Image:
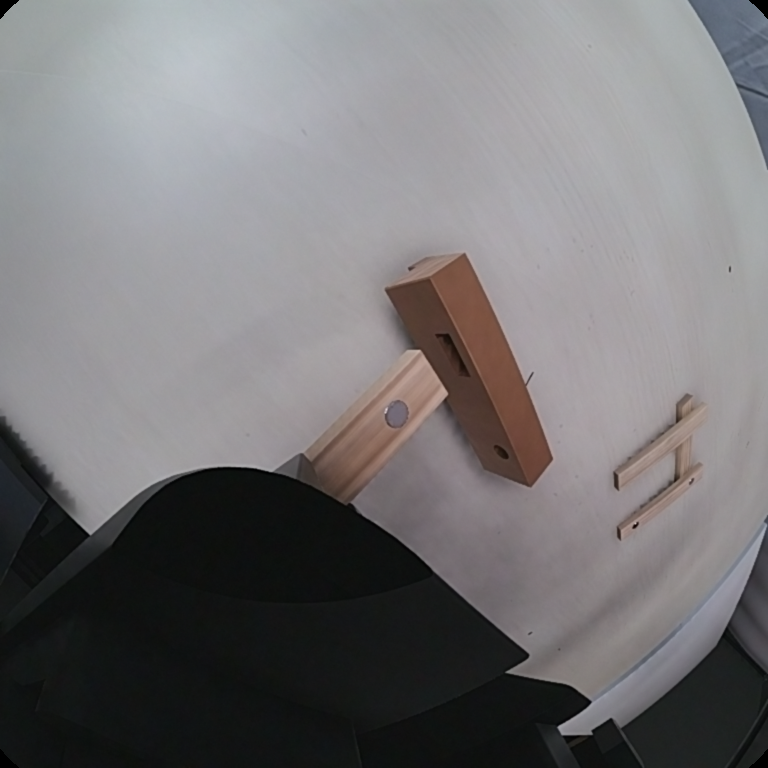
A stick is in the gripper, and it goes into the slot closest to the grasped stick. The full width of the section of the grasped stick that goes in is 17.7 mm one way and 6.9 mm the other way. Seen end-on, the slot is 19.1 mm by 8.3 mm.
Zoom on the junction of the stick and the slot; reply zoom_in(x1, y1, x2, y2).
zoom_in(200, 220, 560, 580)
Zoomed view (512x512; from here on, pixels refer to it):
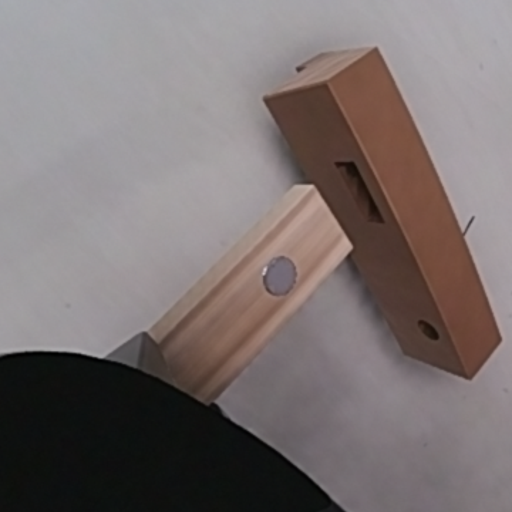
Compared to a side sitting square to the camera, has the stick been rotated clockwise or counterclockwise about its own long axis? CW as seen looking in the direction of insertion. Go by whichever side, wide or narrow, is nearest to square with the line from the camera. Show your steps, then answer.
Across its leading end, its midline runs from (304,184) to (343,246)
Square to the camera, that would run from (294,188) to (354,244)
So it's rolled about 29° clockwise
Final answer: Clockwise
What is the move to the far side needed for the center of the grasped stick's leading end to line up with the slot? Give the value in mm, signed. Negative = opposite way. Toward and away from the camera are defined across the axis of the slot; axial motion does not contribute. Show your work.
Leading end at (324,216), slot at (360,192)
Gap along the axis ≈ 19.3 mm
Pushed straight in, it lands at (381,167)
Its miss has a component of 32.7 px to the near side
Scale that way ≈ 2.14 px/mm
Offset = 32.7 / 2.14 = 15.3 mm
Final answer: 15.3
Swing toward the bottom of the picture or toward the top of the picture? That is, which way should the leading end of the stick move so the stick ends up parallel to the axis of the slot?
Down
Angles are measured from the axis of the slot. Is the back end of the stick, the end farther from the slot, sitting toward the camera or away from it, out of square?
Toward the camera
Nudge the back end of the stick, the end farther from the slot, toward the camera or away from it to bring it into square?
Away from it
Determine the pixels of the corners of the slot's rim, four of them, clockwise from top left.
(334,162), (353,161), (385,223), (365,221)
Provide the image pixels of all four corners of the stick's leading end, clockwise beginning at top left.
(294,184), (314,183), (354,247), (334,244)
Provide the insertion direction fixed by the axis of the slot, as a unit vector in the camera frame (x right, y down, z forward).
[0.73, -0.60, 0.33]
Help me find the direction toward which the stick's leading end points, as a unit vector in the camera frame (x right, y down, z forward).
[0.66, -0.66, 0.36]
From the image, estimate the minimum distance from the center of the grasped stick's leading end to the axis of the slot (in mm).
15.4 mm
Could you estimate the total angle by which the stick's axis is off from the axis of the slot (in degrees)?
6 degrees
